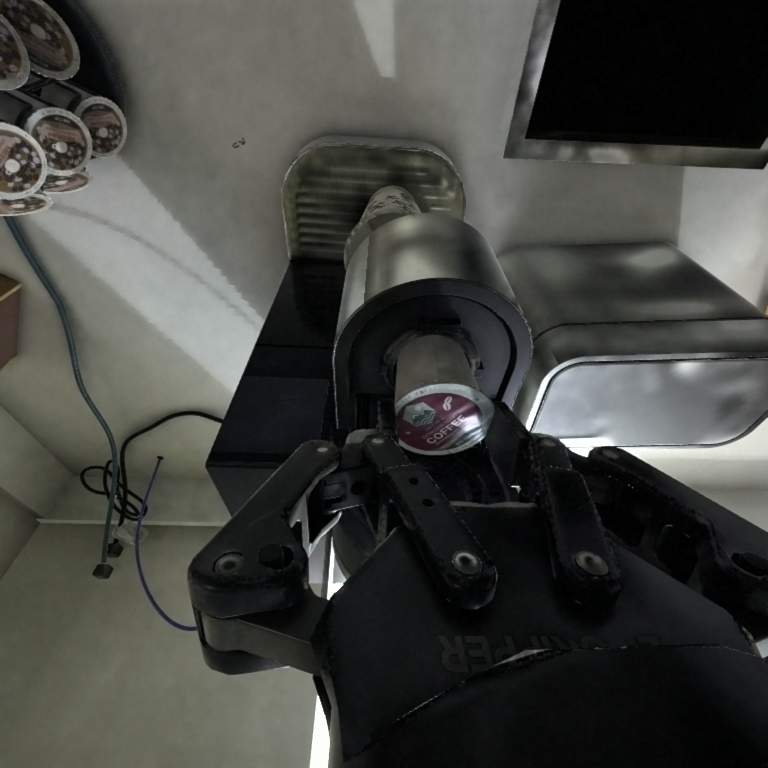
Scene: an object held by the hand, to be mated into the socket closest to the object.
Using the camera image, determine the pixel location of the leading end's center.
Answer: (430, 361)
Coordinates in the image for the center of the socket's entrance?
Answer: (431, 372)
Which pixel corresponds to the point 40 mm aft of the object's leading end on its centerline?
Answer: (439, 415)
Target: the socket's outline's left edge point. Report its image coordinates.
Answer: (393, 377)
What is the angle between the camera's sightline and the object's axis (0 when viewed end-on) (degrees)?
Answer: 40°
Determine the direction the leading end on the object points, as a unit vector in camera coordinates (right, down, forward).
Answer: [-0.01, -0.68, 0.74]
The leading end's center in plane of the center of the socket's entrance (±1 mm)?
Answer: No
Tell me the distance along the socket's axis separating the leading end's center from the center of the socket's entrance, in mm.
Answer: 6.7 mm
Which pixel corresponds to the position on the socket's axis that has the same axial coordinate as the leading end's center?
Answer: (432, 380)
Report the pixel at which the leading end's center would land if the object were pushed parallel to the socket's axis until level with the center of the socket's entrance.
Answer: (429, 354)
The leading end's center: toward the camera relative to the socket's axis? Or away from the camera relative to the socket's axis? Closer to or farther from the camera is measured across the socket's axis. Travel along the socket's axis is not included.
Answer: Toward
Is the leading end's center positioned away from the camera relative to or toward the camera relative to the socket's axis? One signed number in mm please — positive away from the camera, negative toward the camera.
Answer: -14.1
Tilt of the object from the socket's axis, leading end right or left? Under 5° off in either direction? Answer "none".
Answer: none
